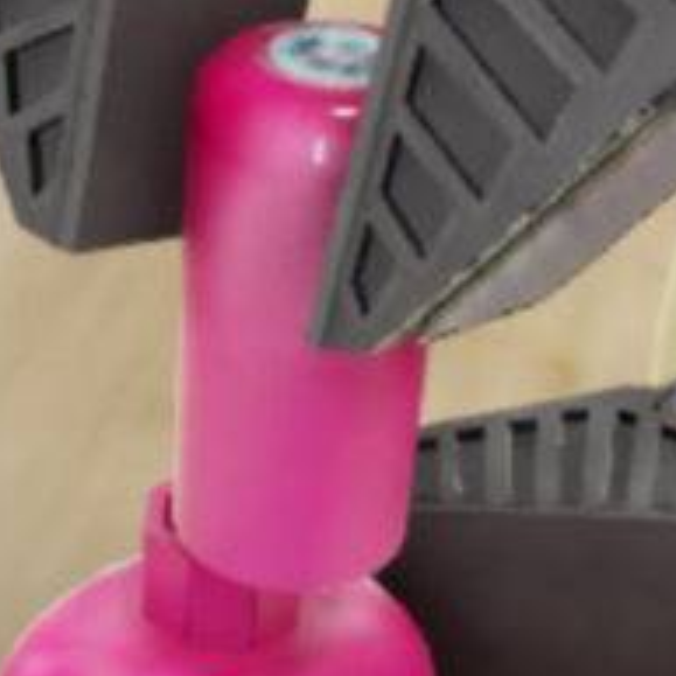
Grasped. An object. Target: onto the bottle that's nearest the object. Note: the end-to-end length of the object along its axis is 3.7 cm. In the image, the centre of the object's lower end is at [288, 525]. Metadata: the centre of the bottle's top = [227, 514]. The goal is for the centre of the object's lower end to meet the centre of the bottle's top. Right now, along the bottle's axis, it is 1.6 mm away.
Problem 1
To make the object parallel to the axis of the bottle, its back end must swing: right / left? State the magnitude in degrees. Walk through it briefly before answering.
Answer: Bottom at [288, 525]
30 mm back along its center line: [319, 152]
If it were straight, that would be at [319, 148]
The difference has a component of 0.4 px right
At about 15.16 px/mm, that's 0.4 / 15.16 = 0.0 mm
Its back end leans asin(0.0 / 30) = 0° that way
=> 0°

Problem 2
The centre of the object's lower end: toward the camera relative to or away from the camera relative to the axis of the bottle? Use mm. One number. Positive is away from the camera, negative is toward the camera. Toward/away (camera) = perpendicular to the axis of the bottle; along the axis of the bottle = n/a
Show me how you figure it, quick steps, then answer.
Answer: Bottom at [288, 525], bottle at [227, 514]
Gap along the axis ≈ 1.6 mm
Pushed straight on, it lands at [286, 542]
Its miss has a component of 23.9 px toward the camera
Scale that way ≈ 7.37 px/mm
Offset = 23.9 / 7.37 = 3.2 mm
=> -3.2

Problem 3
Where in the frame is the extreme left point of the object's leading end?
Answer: [172, 516]

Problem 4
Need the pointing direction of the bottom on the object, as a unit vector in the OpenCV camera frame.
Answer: [-0.07, 0.70, 0.71]

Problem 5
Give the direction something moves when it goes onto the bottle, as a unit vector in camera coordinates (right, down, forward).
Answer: [-0.07, 0.72, 0.69]

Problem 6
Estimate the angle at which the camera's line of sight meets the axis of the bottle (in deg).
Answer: 55°

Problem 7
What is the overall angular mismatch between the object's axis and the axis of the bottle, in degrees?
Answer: 1°
